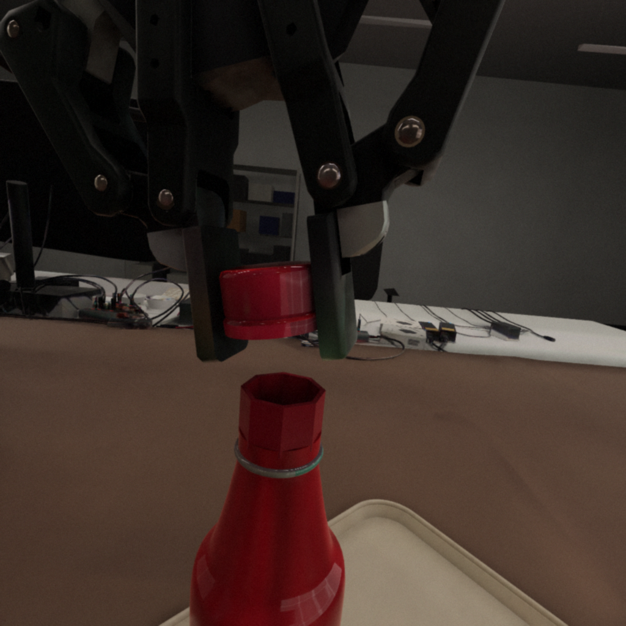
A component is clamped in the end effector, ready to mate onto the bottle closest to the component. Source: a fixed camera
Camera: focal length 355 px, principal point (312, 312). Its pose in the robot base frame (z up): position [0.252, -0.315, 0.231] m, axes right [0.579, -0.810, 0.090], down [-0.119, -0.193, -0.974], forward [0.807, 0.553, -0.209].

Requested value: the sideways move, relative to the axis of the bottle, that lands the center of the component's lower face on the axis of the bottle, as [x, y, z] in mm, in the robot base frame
[-0.8, -4.7, 0.0]
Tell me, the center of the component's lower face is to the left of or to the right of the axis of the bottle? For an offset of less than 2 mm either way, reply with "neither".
Left
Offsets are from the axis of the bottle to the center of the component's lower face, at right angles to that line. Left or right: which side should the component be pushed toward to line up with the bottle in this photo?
right
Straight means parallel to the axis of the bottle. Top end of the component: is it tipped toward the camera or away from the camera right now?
away
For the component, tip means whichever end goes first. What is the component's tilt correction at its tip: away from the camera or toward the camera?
The tip needs 3° away from the camera.
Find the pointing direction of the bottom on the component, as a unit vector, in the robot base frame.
[0.07, -0.17, -0.98]
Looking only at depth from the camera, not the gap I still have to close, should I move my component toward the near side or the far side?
Toward the near side.
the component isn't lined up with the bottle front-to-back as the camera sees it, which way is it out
back, away from the camera
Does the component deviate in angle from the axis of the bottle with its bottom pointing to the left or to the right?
Right
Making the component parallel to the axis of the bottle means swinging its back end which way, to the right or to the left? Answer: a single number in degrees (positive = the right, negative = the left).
10
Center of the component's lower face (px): (277, 326)
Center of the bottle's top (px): (283, 388)
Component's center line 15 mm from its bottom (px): (271, 274)
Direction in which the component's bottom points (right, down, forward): [0.09, 0.98, 0.17]
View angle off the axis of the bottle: 66°
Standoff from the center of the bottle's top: 17 mm
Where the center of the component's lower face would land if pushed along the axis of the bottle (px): (273, 382)
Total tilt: 11°
